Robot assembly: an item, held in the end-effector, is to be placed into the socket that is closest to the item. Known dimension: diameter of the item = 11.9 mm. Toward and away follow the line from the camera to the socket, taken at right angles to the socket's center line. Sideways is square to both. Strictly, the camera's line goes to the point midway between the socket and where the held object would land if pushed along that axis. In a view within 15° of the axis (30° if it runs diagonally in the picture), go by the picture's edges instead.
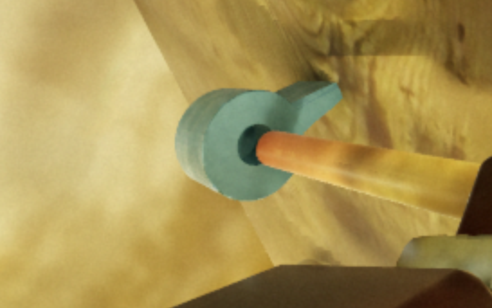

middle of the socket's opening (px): (256, 144)
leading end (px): (269, 147)
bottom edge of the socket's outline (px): (250, 165)
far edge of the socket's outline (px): (274, 149)
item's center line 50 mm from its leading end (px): (348, 164)
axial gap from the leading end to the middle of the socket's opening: 0.1 mm
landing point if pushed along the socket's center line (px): (269, 147)

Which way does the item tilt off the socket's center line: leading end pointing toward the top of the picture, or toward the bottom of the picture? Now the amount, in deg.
down, 0.9 deg

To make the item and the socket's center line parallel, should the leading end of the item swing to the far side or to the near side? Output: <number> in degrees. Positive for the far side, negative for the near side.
1.0

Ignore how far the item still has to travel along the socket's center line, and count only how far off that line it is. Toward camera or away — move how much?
4.9 mm toward the camera.

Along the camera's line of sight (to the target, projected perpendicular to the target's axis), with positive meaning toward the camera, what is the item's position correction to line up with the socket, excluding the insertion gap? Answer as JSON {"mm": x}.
{"mm": 4.9}
